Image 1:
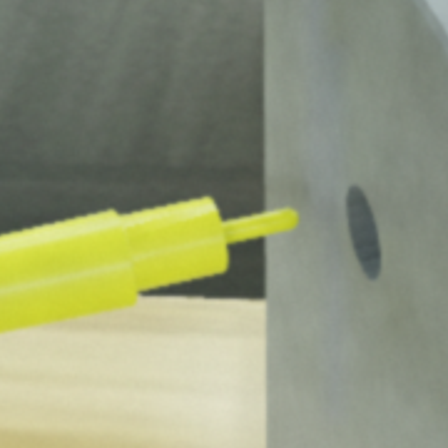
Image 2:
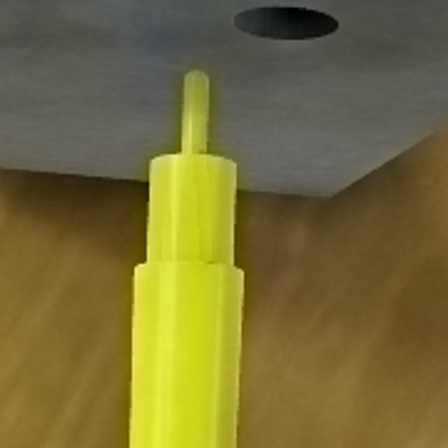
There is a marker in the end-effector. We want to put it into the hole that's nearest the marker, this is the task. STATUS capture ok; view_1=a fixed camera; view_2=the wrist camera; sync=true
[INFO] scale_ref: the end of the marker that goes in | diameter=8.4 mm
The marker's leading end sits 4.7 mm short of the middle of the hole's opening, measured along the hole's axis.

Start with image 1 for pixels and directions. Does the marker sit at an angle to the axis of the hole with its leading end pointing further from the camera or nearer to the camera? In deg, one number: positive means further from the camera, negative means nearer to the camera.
+2
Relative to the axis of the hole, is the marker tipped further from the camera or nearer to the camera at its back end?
Nearer
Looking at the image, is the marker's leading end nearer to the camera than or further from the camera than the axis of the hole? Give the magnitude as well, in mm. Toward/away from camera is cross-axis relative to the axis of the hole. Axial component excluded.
8.1 mm further
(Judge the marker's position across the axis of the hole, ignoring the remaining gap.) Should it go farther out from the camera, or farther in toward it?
Farther in toward the camera, 8.1 mm.
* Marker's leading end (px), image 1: [298, 216]
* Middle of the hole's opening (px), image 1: [363, 232]
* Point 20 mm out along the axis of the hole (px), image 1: [185, 274]
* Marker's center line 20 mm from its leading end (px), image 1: [126, 254]
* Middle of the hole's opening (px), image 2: [285, 23]
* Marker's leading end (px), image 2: [196, 70]
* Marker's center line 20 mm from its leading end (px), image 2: [189, 266]
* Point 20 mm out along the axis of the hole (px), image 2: [276, 222]
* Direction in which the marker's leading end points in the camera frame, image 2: [0.03, -0.99, 0.15]
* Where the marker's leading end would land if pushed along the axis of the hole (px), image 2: [199, 25]
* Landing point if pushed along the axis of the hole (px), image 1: [337, 207]
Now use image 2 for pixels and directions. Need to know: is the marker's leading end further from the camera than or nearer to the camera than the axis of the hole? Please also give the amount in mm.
1.9 mm further
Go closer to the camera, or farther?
Closer.
